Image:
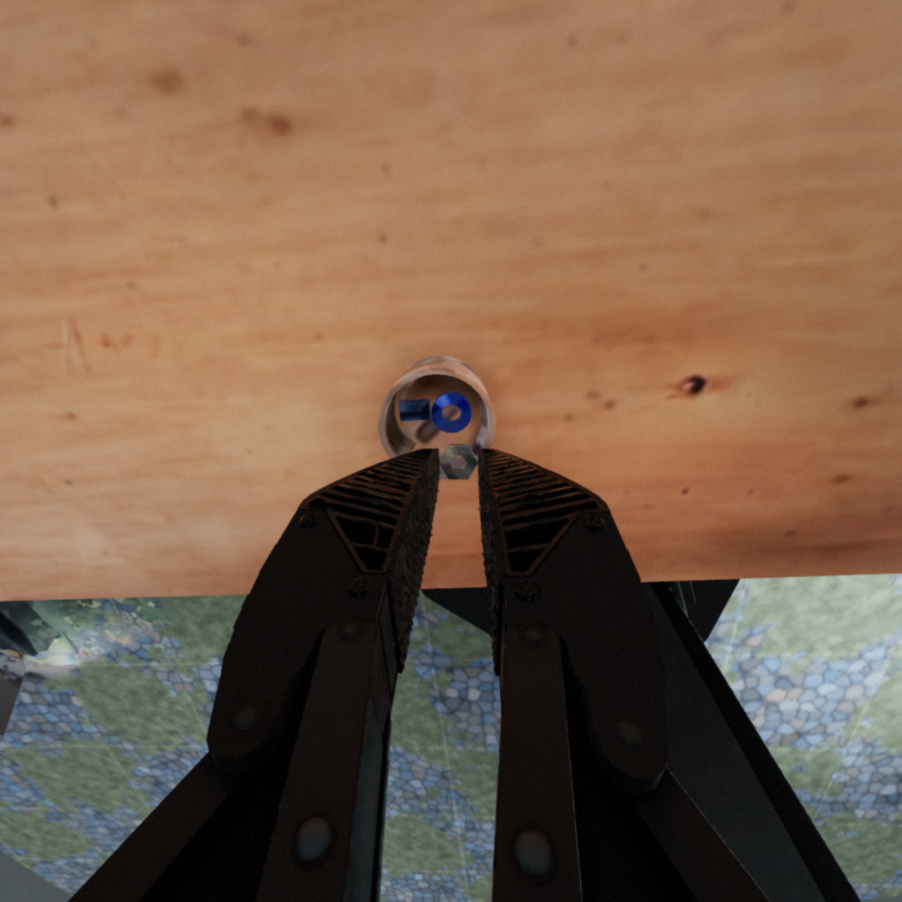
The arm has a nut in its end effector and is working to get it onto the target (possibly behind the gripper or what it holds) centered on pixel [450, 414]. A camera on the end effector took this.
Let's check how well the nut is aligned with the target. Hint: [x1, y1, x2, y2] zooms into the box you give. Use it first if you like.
[400, 360, 520, 480]
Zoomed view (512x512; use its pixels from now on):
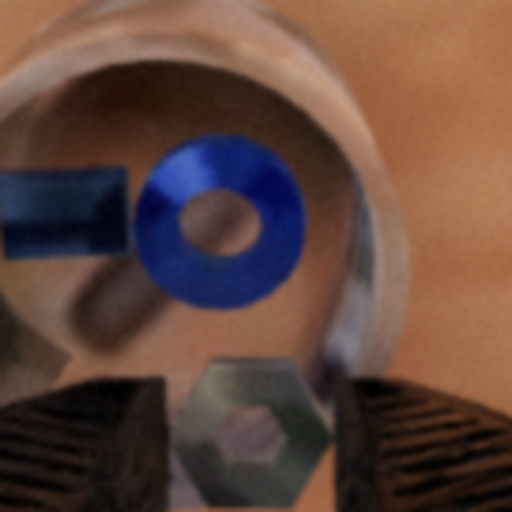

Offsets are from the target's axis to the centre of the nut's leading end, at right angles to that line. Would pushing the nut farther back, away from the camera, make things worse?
Yes

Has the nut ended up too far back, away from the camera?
Yes

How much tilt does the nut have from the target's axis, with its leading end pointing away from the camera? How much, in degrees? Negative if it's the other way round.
11.8

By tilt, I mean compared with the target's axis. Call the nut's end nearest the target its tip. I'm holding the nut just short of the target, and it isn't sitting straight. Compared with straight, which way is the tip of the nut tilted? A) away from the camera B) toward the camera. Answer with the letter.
A

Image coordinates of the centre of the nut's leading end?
(251, 425)

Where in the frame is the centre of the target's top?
(218, 230)

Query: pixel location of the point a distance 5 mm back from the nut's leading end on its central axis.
(249, 440)

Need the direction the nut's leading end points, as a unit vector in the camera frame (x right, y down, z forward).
[0.05, -0.20, 0.98]

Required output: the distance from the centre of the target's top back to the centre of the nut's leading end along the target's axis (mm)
24.9 mm

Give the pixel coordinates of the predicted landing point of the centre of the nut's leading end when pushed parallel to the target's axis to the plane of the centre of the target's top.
(262, 314)
